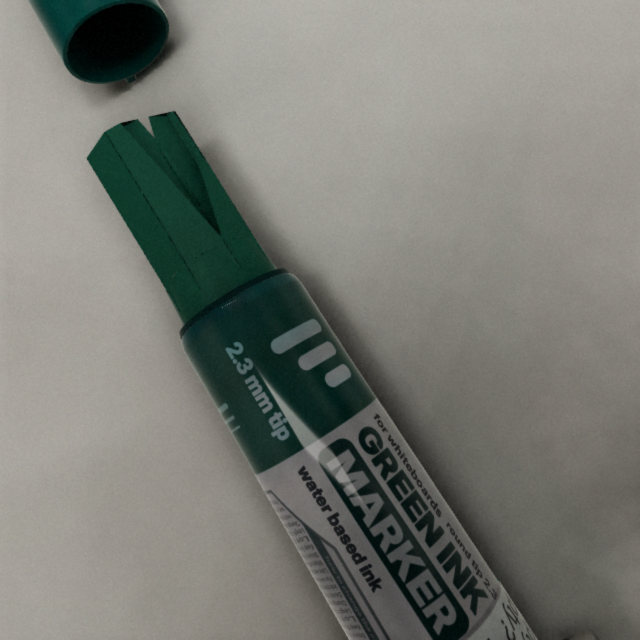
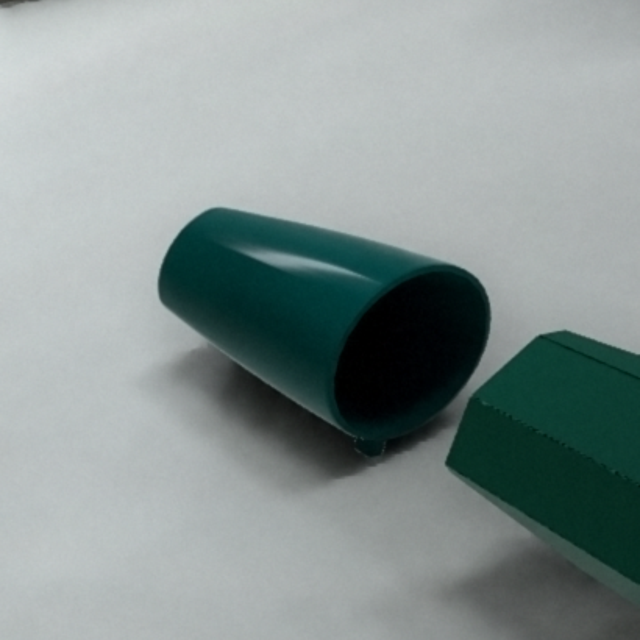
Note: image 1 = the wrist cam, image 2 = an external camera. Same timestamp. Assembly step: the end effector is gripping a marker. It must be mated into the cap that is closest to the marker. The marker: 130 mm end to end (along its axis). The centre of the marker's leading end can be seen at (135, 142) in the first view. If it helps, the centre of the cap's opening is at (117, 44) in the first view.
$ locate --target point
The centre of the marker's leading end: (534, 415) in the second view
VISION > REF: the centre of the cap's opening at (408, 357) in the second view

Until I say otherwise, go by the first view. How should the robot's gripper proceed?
Tilt the marker's rear end 3 degrees nearer to the camera, pivoting on its leading end. Shift the marker 5 mm to the right and 3 mm further from the camera. Then push it straight in.
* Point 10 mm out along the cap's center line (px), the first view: (147, 94)
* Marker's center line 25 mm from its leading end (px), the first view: (221, 282)
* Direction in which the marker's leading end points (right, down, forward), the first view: [-0.53, -0.84, 0.08]
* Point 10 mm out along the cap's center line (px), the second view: (497, 397)
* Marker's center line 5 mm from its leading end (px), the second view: (594, 446)
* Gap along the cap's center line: 18 mm
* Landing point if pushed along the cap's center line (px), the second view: (367, 338)
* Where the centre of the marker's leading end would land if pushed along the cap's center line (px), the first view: (81, 50)
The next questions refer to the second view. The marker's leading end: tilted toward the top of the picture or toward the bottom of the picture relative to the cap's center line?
Up
